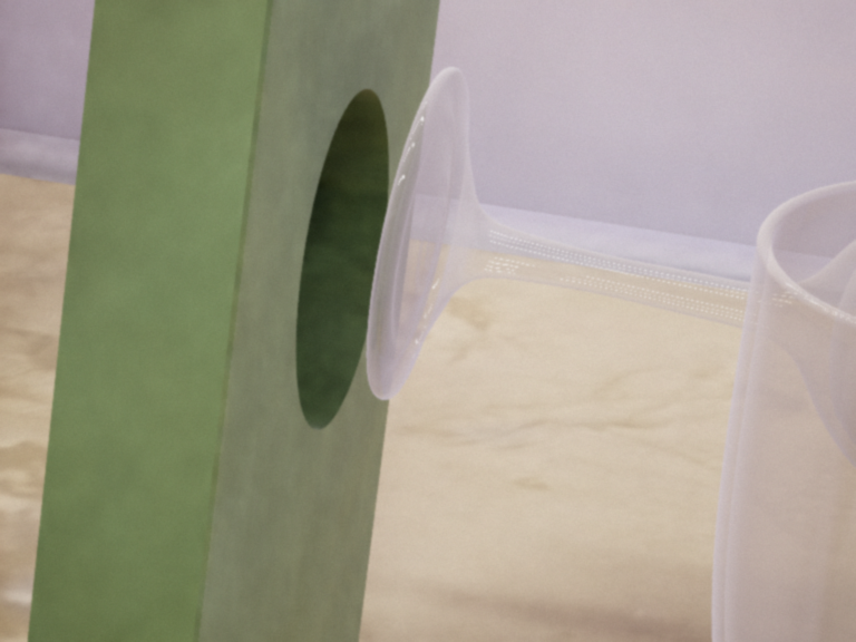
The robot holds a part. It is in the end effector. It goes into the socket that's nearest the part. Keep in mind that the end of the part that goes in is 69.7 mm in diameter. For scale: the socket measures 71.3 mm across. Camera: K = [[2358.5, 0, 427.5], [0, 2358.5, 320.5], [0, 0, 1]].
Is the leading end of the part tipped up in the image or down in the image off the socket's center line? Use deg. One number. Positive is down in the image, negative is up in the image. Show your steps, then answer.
Leading end at (412, 232)
50 mm back along its center line: (650, 284)
If it were straight, that would be at (652, 269)
The difference has a component of 15.5 px down in the image
At about 4.96 px/mm, that's 15.5 / 4.96 = 3.1 mm
Its back end leans asin(3.1 / 50) = 4° that way, so its leading end points up in the image
Answer: -4
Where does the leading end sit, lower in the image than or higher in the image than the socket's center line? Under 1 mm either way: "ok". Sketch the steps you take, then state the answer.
Leading end at (412, 232), socket at (345, 260)
Gap along the axis ≈ 13.6 mm
Pushed straight in, it lands at (348, 223)
Its miss has a component of 37.2 px up in the image
Scale that way ≈ 4.83 px/mm
Offset = 37.2 / 4.83 = 7.7 mm
Answer: higher
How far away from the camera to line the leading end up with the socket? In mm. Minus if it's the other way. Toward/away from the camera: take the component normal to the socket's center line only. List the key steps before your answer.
Leading end at (412, 232), socket at (345, 260)
Gap along the axis ≈ 13.6 mm
Pushed straight in, it lands at (348, 223)
Its miss has a component of 1.9 px closer to the camera
Scale that way ≈ 1.09 px/mm
Offset = 1.9 / 1.09 = 1.7 mm
Answer: +1.7
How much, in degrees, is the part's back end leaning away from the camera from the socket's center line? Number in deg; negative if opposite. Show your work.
If it were straight, the part would be seen about 79° from end-on
It's seen about 80° from end-on
Its back end leans 80 - 79 = 1° farther from the camera, so its leading end points closer to the camera
Answer: +1
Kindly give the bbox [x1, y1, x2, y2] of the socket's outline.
[296, 89, 388, 429]
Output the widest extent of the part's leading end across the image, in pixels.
339 px
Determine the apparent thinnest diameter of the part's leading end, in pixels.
58 px
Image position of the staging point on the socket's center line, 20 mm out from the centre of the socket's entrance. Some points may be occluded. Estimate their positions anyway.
(438, 274)
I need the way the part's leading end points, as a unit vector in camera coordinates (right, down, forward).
[-0.96, -0.22, 0.16]
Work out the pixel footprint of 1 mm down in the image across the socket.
4.8
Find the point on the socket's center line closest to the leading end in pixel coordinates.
(408, 269)
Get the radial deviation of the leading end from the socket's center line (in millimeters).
7.9 mm
